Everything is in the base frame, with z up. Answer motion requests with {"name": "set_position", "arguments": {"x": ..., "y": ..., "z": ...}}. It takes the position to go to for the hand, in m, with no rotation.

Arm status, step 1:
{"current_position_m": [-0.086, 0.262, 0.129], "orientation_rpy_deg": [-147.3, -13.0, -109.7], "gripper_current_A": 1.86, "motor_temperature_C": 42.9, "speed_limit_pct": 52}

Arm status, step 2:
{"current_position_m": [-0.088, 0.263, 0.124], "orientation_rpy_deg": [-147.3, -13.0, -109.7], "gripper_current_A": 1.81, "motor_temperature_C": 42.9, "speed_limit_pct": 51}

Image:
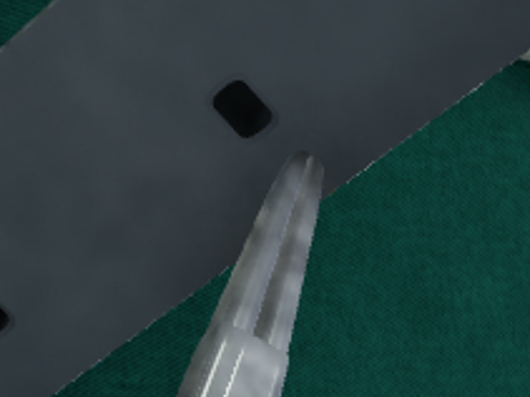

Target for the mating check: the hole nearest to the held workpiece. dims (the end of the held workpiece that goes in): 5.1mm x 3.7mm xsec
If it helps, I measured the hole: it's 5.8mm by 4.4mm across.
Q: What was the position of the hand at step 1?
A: [-0.086, 0.262, 0.129]
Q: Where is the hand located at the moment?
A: [-0.088, 0.263, 0.124]
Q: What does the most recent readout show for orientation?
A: [-147.3, -13.0, -109.7]
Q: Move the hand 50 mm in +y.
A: {"name": "set_position", "arguments": {"x": -0.088, "y": 0.313, "z": 0.124}}
